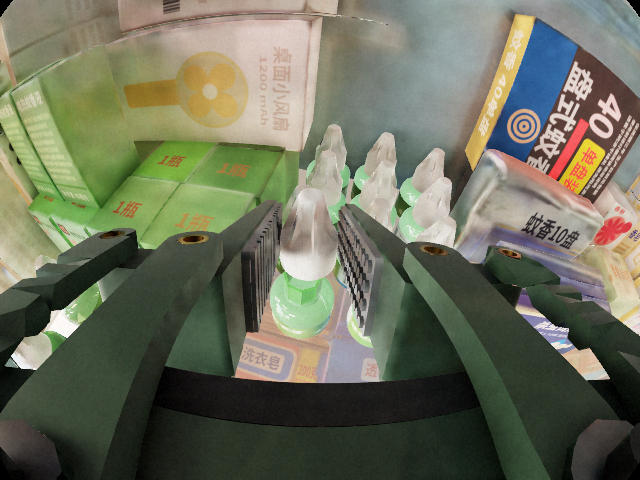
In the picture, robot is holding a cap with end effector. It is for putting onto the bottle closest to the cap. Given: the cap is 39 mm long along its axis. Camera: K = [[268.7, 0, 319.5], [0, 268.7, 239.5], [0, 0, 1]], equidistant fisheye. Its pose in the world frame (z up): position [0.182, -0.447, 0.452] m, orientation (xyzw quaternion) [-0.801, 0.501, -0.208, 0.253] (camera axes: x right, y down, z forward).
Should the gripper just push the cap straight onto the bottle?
No. Tilt the cap's top 4° towards the camera, pivoting on its leading end. Move the cap 2.0 mm left. Then guide it straight on.
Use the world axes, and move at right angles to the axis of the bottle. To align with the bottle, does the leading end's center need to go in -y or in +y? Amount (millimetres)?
+y, 1.8 mm
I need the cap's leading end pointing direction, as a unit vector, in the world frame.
[-0.06, -0.04, -1.00]
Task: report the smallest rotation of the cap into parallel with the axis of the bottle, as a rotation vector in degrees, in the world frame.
[2, -3, 0]
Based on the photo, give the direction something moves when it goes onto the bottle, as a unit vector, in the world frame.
[0.00, 0.00, -1.00]
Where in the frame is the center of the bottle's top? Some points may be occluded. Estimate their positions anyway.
[303, 274]
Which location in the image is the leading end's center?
[308, 257]
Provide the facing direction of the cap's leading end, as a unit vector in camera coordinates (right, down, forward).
[-0.07, 0.66, 0.74]
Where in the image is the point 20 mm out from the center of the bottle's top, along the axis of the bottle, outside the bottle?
[304, 253]
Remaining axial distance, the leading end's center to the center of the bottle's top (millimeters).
16.5 mm
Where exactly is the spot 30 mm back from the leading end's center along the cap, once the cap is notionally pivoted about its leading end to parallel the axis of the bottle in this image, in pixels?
[311, 215]
